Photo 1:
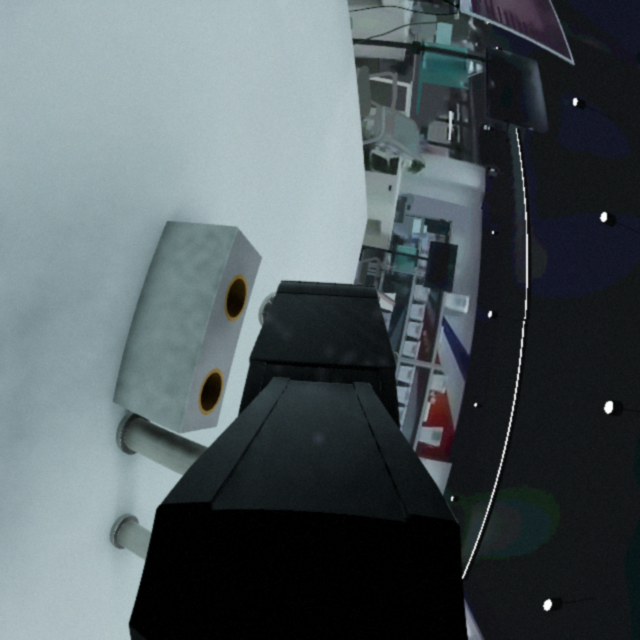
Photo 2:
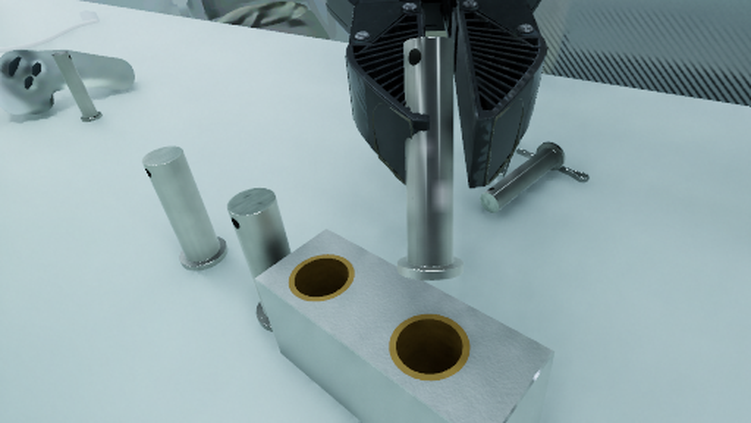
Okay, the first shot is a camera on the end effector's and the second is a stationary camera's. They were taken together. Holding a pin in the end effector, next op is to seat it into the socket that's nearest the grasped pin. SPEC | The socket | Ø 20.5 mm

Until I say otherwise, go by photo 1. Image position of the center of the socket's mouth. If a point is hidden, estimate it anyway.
(236, 298)

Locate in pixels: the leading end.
(274, 310)

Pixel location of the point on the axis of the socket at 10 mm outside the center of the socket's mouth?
(253, 301)

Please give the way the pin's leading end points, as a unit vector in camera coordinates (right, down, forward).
[-0.73, -0.35, 0.59]

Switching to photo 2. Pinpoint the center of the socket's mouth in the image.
(429, 345)

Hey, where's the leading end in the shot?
(430, 270)

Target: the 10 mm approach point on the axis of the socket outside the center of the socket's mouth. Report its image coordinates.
(428, 323)

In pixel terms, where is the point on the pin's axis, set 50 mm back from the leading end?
(429, 93)

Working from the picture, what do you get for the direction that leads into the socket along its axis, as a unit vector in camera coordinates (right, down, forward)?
[0.10, 0.80, 0.59]

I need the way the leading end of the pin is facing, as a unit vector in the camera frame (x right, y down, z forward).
[0.02, 0.99, 0.15]

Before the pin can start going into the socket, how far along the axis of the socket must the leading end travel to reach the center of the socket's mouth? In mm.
24 mm

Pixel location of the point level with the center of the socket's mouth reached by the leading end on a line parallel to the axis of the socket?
(432, 325)

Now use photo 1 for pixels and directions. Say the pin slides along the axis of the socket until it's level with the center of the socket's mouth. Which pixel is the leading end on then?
(229, 301)

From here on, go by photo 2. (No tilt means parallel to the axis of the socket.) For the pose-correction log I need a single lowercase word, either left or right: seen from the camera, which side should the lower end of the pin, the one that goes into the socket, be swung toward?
right

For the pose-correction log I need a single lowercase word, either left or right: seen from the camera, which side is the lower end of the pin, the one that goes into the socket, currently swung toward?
left

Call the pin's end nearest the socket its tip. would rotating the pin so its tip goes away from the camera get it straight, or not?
yes

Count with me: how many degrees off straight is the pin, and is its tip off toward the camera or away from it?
27.9 degrees, toward the camera.

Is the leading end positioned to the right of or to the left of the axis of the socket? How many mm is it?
right, 1 mm

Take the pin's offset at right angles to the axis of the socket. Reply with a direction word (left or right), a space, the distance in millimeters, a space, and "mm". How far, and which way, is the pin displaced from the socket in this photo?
right 1 mm

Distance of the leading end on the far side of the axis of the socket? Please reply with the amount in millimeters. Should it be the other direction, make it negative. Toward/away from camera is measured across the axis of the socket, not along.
+7

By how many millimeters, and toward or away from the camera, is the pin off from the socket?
7 mm away from the camera.

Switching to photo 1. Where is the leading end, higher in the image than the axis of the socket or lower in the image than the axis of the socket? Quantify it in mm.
lower, 2 mm
